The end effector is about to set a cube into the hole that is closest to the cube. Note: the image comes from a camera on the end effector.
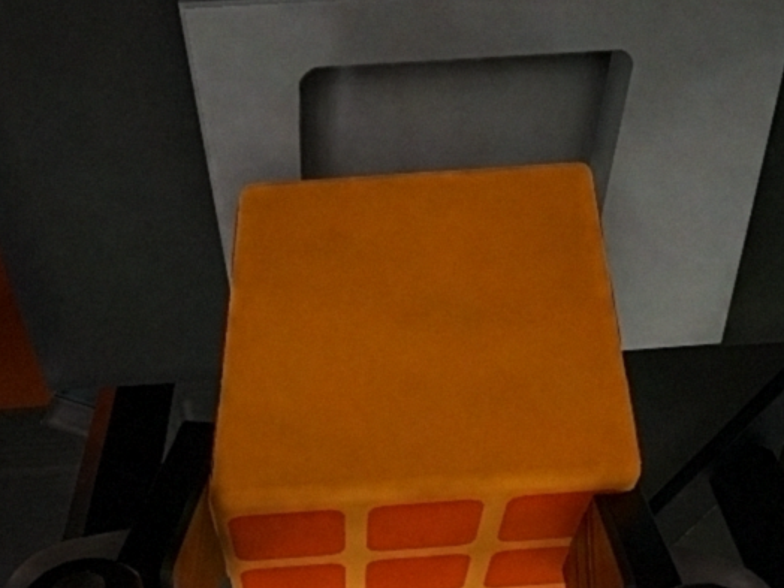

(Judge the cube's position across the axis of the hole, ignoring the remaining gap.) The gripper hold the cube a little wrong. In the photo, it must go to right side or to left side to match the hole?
Right side
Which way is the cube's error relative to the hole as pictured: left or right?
Left
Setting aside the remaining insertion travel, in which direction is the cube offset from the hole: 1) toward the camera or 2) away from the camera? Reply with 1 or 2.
2
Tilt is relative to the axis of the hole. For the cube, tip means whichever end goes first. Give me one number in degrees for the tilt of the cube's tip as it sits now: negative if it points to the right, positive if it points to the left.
-3°
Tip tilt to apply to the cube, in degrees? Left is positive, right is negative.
+3°
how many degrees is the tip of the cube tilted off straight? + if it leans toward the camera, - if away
+14°
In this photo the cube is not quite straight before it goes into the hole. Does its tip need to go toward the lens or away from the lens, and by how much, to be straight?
Away from the lens, 14°
